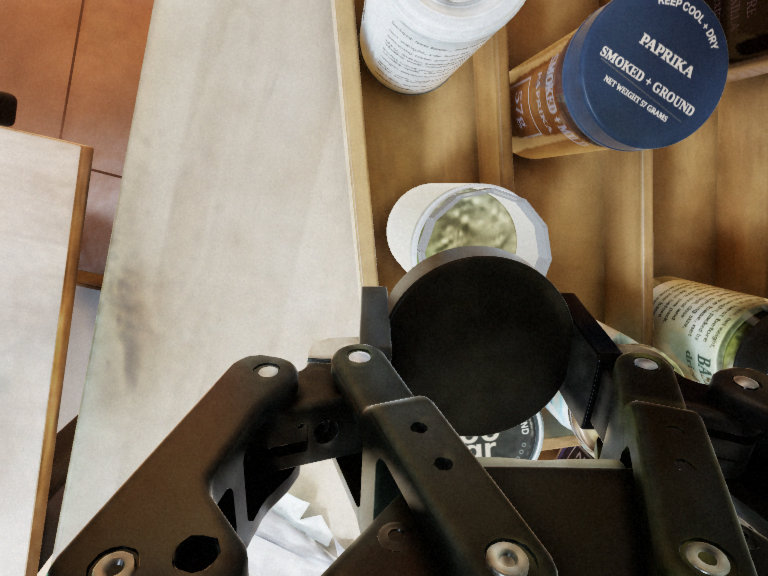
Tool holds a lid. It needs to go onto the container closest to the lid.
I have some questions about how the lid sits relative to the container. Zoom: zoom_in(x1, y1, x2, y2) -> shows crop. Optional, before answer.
zoom_in(260, 90, 640, 470)
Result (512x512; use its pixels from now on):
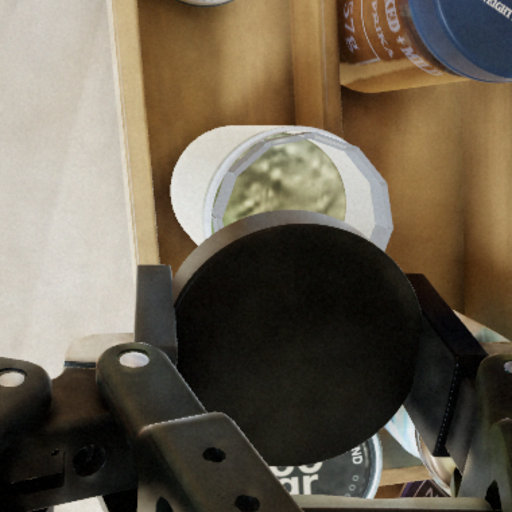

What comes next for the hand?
Tilt the lid's tail end 6° toward the top of the picture, pivoting on its leading end. Shift the lid 13.5 mm to the right and 17.5 mm toward the top of the picture. Then push it straight on.

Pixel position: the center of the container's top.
(305, 223)

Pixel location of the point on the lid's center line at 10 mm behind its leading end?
(291, 347)

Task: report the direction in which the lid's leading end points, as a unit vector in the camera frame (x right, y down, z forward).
[-0.05, -0.29, 0.96]

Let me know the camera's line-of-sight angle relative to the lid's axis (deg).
24

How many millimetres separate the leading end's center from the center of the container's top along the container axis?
33.8 mm

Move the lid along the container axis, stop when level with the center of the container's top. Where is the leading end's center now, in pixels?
(250, 293)

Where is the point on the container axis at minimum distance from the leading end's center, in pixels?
(349, 244)

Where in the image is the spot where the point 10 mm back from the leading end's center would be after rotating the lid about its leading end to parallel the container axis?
(293, 342)

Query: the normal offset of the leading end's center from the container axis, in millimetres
22.1

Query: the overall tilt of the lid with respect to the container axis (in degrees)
7
